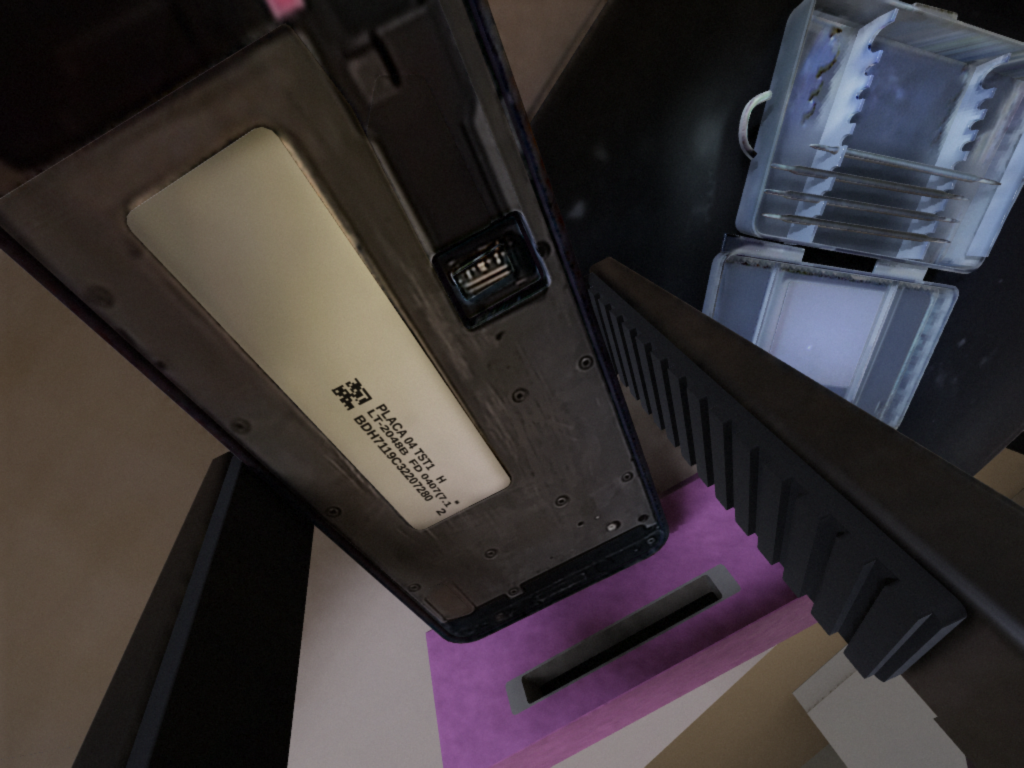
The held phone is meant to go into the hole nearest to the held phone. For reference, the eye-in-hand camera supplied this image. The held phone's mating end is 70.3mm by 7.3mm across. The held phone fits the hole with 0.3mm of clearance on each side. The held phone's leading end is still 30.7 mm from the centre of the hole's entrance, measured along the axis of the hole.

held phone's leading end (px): (561, 588)
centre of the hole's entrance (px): (618, 638)
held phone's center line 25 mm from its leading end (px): (529, 541)
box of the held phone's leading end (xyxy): [466, 531, 663, 646]
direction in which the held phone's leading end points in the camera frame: [0.40, 0.75, 0.53]
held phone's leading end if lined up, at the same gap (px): (590, 610)
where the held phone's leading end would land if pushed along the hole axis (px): (592, 617)

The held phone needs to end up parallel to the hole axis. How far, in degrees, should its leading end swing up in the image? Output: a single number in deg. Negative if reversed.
9

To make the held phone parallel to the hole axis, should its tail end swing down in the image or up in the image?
down

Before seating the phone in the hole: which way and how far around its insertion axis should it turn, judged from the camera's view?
counterclockwise 2°

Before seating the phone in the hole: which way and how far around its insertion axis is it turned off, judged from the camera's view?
clockwise 2°

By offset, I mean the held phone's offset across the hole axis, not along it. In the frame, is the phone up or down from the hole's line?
It's up from the line in the frame.

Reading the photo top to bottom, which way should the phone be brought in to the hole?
Toward the bottom
